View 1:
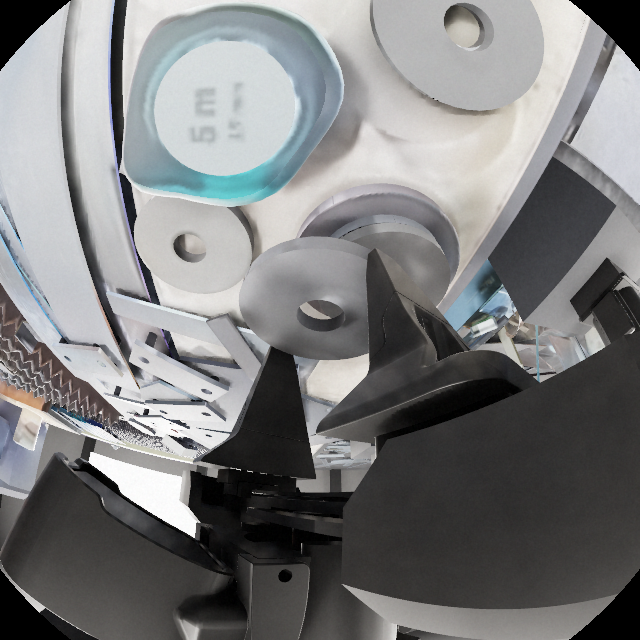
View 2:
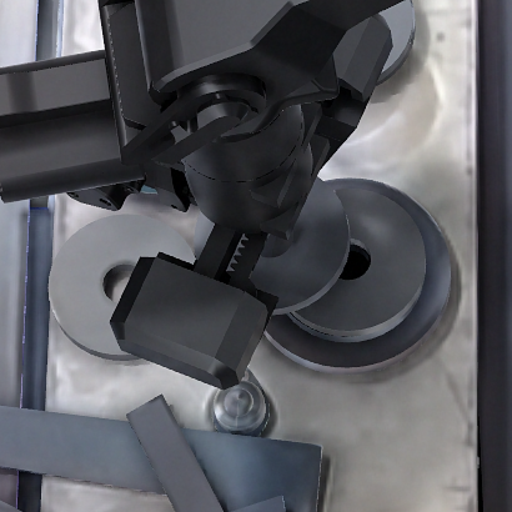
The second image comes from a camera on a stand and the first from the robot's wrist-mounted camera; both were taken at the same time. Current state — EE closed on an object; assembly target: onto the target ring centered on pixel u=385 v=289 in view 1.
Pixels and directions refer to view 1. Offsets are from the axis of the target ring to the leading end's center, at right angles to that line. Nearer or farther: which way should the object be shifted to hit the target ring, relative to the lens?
Farther
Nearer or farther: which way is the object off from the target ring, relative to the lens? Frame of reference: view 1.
Nearer
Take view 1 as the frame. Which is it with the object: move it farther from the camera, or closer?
Move it farther from the camera, 14.5 mm.
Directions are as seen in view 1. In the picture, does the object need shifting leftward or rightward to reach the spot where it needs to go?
It needs shifting rightward.
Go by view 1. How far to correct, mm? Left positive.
-31.9 mm
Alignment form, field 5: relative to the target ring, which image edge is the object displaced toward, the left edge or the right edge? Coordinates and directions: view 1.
Left edge
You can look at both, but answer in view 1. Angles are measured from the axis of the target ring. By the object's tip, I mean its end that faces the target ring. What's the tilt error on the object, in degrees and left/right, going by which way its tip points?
5° right
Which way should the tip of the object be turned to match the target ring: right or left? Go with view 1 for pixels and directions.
Left
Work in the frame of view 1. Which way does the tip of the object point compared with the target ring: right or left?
Right
